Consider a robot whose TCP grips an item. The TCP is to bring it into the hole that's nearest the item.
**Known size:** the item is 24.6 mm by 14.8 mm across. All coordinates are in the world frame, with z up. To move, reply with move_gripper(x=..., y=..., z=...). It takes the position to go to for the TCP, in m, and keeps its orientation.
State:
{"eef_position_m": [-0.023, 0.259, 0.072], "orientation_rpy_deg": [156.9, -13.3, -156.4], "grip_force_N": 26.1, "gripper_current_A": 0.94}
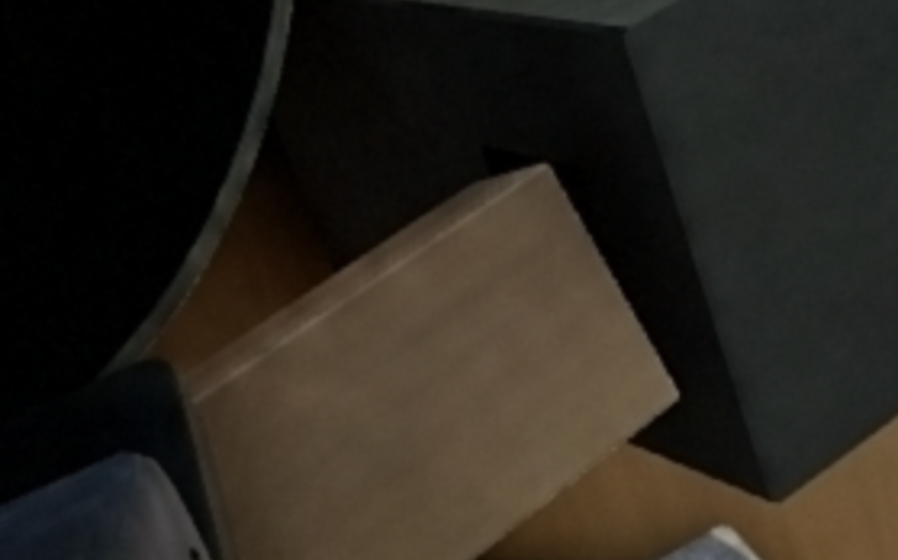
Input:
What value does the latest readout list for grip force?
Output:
26.1 N
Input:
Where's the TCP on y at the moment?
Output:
0.259 m
